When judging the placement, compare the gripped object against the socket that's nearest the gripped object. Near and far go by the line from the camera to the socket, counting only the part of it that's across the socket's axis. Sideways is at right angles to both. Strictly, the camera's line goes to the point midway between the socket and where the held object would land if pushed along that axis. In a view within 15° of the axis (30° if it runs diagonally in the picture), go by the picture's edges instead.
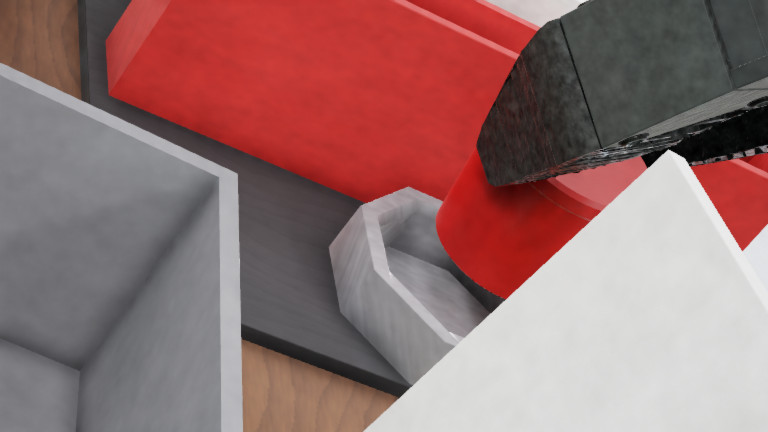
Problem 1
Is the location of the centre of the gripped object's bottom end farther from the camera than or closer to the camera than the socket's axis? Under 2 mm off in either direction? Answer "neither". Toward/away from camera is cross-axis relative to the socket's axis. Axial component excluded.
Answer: neither
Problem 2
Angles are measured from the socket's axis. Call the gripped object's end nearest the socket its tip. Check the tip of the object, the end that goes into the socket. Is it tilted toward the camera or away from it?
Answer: Away from it
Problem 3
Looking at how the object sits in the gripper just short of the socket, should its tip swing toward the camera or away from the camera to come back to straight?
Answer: Its tip should swing 2.8° toward the camera.
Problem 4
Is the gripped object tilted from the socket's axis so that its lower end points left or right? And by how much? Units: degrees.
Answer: right, 1.4°
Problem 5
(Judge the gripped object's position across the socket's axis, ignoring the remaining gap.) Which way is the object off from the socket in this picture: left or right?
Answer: right
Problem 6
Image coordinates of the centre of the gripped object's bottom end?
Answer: (495, 252)
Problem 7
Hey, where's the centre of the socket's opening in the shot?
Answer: (465, 276)
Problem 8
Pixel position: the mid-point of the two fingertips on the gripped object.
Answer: (537, 163)
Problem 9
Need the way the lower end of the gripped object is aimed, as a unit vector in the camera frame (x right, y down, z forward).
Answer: [-0.50, 0.69, 0.52]
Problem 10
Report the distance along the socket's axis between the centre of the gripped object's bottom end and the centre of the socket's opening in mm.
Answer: 10.3 mm
